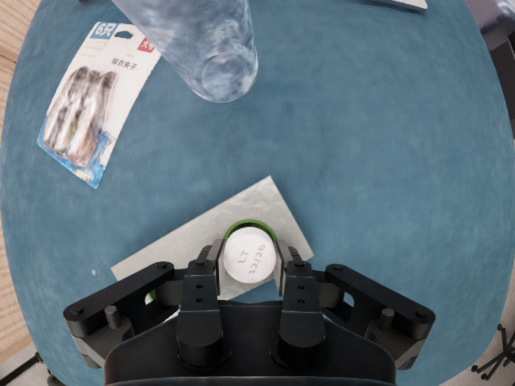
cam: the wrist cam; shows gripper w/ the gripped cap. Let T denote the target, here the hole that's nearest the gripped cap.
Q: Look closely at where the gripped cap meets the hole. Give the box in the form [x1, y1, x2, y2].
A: [190, 200, 290, 300]
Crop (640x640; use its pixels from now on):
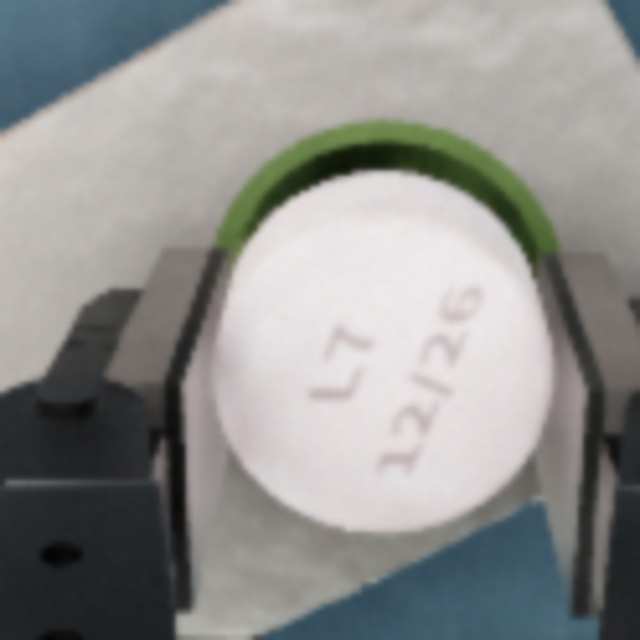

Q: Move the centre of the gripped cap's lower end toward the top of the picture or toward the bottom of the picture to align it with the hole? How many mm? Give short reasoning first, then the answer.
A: Leading end at [382, 323], hole at [385, 299]
Gap along the axis ≈ 8.5 mm
Pushed straight in, it lands at [387, 303]
Its miss has a component of 3.3 px toward the bottom of the picture
Scale that way ≈ 8.91 px/mm
Offset = 3.3 / 8.91 = 0.4 mm
Answer: 0.4 mm up

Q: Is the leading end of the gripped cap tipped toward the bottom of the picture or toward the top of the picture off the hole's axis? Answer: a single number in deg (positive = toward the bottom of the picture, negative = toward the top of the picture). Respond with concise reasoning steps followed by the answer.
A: Leading end at [382, 323]
10 mm back along its center line: [384, 354]
If it were straight, that would be at [376, 349]
The difference has a component of 4.9 px toward the bottom of the picture
At about 9.9 px/mm, that's 4.9 / 9.9 = 0.5 mm
Its tail end leans asin(0.5 / 10) = 3° that way, so its leading end points toward the top of the picture
Answer: -3
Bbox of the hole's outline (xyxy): [226, 141, 546, 450]
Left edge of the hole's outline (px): [226, 296]
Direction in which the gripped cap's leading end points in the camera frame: [-0.05, -0.06, 1.00]
